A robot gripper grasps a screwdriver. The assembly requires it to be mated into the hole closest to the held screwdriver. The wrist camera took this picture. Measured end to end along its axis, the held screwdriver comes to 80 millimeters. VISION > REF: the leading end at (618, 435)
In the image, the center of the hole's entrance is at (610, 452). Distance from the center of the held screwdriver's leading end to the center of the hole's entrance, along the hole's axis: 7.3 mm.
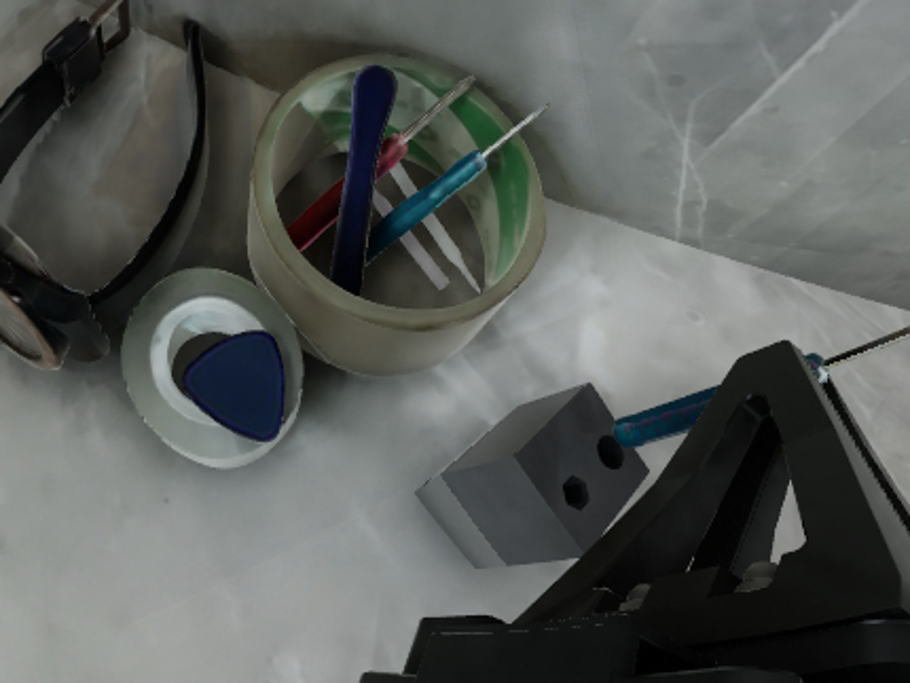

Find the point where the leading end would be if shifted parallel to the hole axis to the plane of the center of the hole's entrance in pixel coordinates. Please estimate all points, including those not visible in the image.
(596, 441)

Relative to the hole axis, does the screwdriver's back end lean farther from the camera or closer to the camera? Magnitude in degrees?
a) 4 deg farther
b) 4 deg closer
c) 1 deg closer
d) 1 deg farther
a

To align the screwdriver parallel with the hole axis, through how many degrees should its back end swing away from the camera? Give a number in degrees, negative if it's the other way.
-4

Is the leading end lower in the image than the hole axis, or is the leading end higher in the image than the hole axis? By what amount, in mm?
Higher, 3.7 mm

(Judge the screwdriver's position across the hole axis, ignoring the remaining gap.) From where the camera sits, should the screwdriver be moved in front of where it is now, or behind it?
behind

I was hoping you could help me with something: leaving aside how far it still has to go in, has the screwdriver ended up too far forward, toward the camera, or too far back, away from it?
forward
